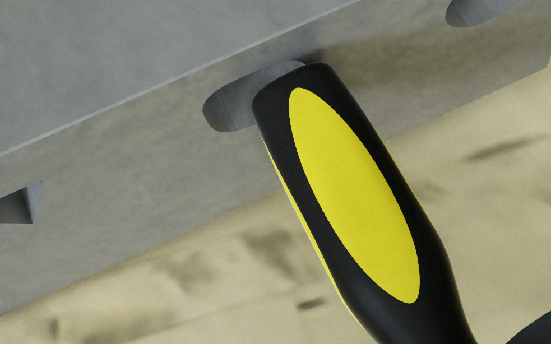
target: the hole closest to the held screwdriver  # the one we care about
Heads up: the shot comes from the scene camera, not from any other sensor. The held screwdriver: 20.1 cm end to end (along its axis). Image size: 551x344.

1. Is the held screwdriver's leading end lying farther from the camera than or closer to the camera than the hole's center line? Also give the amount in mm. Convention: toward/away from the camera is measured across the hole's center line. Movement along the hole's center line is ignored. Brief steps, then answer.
Leading end at (287, 83), hole at (258, 98)
Gap along the axis ≈ 1.7 mm
Pushed straight in, it lands at (284, 77)
Its miss has a component of 7.6 px closer to the camera
Scale that way ≈ 1.74 px/mm
Offset = 7.6 / 1.74 = 4.4 mm
=> 4.4 mm closer

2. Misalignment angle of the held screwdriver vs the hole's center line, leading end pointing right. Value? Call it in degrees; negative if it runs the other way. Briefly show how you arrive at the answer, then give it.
Leading end at (287, 83)
50 mm back along its center line: (386, 261)
If it were straight, that would be at (373, 264)
The difference has a component of 12.9 px right
At about 4.39 px/mm, that's 12.9 / 4.39 = 2.9 mm
Its tail end leans asin(2.9 / 50) = 3° that way, so its leading end points left
=> -3

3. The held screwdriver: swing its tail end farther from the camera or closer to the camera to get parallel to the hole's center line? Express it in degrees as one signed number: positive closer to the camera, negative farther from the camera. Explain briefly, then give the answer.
If it were straight, the held screwdriver would be seen about 64° from end-on
It's seen about 69° from end-on
Its tail end leans 69 - 64 = 5° farther from the camera, so its leading end points closer to the camera
=> +5
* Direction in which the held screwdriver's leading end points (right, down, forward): [-0.48, -0.84, 0.26]
